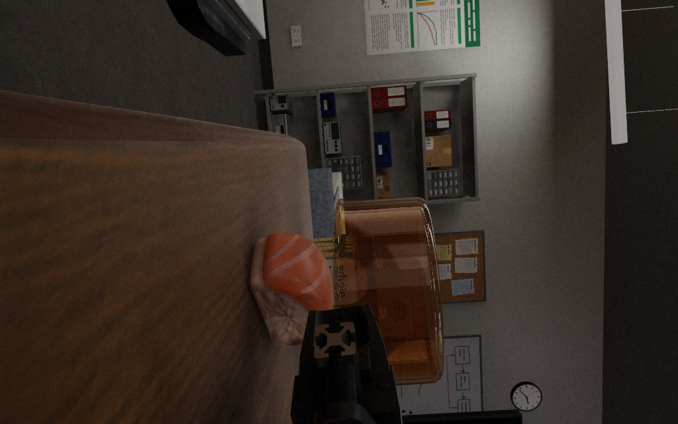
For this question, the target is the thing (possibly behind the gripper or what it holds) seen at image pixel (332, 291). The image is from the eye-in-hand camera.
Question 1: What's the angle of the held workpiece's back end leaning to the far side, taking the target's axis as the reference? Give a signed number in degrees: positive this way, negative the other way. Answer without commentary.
-5
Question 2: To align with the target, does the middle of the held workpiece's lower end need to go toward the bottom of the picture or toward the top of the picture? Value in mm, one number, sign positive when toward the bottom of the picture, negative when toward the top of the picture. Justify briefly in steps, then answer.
Leading end at (347, 291), target at (332, 291)
Gap along the axis ≈ 6.7 mm
Pushed straight on, it lands at (332, 291)
Its miss has a component of 1.0 px toward the bottom of the picture
Scale that way ≈ 2.23 px/mm
Offset = 1.0 / 2.23 = 0.4 mm
Answer: -0.4
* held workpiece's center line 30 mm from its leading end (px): (413, 287)
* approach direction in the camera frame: [-1.00, 0.07, 0.04]
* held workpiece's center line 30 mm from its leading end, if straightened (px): (413, 286)
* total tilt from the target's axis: 5°
